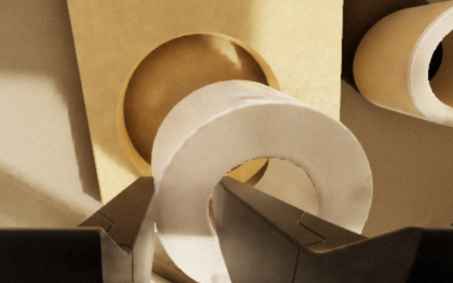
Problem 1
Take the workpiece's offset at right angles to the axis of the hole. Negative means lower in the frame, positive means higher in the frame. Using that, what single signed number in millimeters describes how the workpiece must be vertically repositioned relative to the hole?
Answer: +14.1 mm

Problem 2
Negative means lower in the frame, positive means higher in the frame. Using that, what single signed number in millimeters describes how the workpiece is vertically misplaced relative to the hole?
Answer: -14.1 mm

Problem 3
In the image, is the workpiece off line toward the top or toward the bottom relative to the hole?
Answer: Toward the bottom

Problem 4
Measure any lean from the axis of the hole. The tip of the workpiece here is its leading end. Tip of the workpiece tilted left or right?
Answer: Left

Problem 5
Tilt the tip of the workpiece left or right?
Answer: Right

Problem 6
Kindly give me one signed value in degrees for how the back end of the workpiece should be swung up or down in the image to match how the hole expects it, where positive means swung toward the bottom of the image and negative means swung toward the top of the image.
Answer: -3°

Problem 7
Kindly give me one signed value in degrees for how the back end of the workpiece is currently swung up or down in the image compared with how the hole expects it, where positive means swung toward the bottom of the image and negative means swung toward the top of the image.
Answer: +3°

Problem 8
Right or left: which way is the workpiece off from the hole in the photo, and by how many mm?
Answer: Right, 12.6 mm
